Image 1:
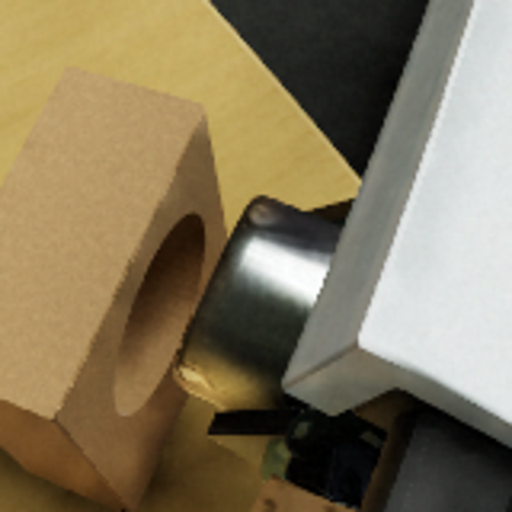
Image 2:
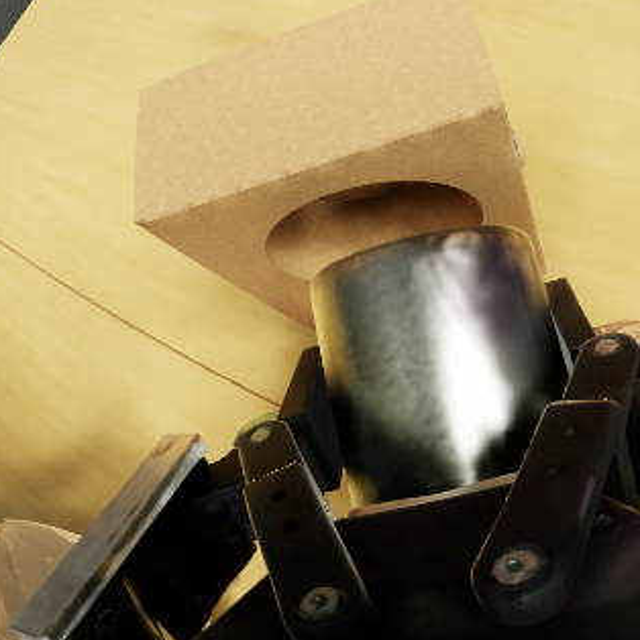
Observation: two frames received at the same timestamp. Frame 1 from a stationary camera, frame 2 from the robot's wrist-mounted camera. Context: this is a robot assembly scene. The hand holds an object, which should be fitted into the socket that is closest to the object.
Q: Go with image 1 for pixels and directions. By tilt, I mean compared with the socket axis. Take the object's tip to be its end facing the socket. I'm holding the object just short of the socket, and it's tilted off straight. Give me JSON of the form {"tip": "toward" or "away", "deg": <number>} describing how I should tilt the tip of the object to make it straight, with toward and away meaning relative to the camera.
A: {"tip": "away", "deg": 10}
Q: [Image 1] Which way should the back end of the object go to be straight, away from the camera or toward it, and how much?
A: Toward the camera, 10 degrees.
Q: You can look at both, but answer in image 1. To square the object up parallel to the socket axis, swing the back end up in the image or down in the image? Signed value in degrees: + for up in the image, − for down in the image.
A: 5
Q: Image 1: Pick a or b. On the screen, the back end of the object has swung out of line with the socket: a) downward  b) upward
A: a
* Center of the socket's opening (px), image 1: [162, 315]
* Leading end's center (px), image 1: [213, 286]
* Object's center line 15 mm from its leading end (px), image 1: [263, 309]
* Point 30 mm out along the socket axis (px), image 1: [263, 352]
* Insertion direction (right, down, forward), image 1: [-0.88, -0.33, 0.35]
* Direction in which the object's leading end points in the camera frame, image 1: [-0.89, -0.41, 0.19]
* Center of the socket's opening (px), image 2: [375, 238]
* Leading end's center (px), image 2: [418, 258]
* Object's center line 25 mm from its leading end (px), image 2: [442, 354]
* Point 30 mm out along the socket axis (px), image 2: [396, 344]
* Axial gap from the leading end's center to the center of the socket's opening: 10.9 mm
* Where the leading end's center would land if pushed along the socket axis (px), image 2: [410, 220]
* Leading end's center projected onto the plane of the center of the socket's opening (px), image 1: [176, 273]
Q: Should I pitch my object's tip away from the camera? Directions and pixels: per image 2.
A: Yes.
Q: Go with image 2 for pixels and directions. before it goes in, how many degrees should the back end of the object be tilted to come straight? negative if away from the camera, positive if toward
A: +11°
